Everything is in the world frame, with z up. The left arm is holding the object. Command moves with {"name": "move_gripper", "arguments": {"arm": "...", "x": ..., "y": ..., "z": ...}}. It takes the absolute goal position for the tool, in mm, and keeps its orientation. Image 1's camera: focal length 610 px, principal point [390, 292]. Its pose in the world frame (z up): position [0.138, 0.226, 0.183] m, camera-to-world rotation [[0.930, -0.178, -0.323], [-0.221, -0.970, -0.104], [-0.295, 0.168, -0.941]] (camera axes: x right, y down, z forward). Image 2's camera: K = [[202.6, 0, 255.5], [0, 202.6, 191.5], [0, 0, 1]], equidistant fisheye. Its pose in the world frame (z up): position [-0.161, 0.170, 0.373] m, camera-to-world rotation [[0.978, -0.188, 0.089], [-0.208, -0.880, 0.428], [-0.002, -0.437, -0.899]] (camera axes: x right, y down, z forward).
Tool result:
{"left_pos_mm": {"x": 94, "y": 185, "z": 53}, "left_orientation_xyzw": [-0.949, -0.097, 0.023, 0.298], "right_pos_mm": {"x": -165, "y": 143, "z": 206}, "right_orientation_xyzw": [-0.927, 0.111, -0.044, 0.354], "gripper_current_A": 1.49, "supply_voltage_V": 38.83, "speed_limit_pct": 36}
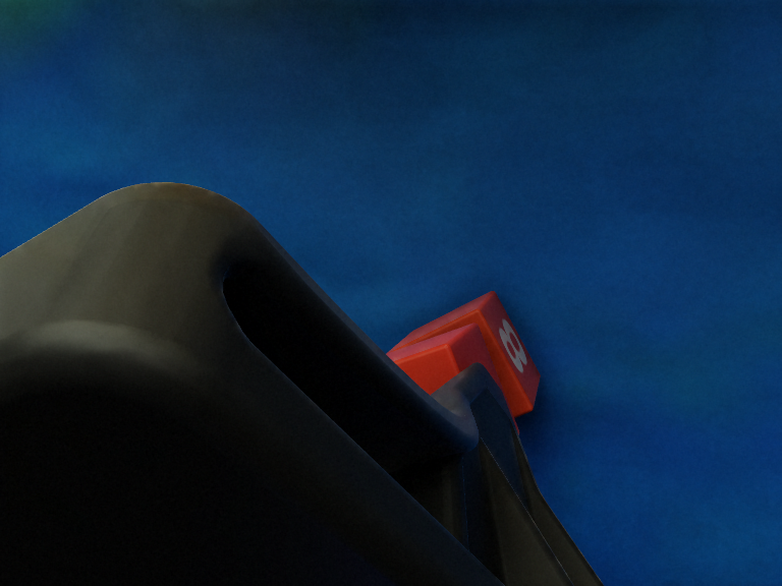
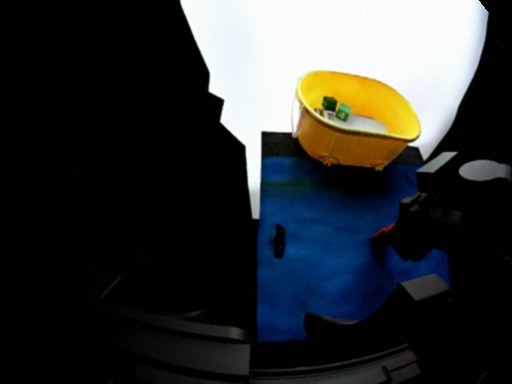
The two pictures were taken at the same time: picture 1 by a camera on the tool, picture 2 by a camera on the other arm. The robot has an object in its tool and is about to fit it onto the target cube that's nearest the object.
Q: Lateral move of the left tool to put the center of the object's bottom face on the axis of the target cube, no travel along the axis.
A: {"name": "move_gripper", "arguments": {"arm": "left", "x": 96, "y": 186, "z": 53}}
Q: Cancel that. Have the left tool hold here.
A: {"name": "move_gripper", "arguments": {"arm": "left", "x": 94, "y": 185, "z": 53}}
